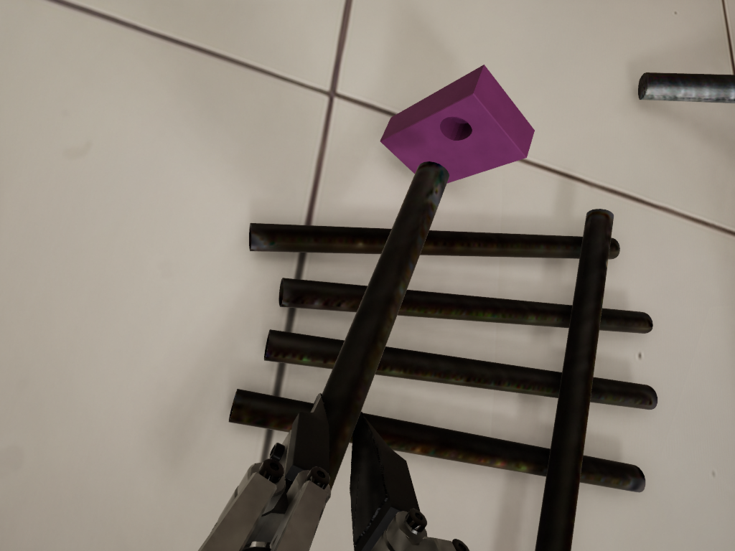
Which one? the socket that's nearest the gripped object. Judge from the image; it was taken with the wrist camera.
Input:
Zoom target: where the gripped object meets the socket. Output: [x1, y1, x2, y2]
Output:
[360, 70, 580, 290]
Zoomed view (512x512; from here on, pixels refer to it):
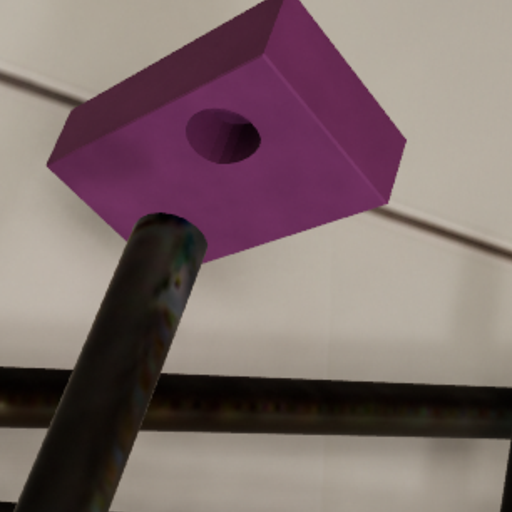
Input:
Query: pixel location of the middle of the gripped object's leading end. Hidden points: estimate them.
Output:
(169, 241)
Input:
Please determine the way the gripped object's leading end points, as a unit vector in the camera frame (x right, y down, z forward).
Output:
[0.36, -0.83, 0.43]
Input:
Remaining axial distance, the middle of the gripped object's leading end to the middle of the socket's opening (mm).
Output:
34.7 mm
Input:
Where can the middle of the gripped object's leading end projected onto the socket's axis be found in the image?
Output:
(181, 246)
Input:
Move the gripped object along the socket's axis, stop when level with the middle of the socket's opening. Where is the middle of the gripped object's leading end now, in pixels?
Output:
(211, 132)
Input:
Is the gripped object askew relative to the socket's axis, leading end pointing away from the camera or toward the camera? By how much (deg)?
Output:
Away, 5°
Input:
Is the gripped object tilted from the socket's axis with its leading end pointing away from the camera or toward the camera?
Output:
Away
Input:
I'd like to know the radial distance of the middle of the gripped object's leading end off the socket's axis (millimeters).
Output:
3.0 mm
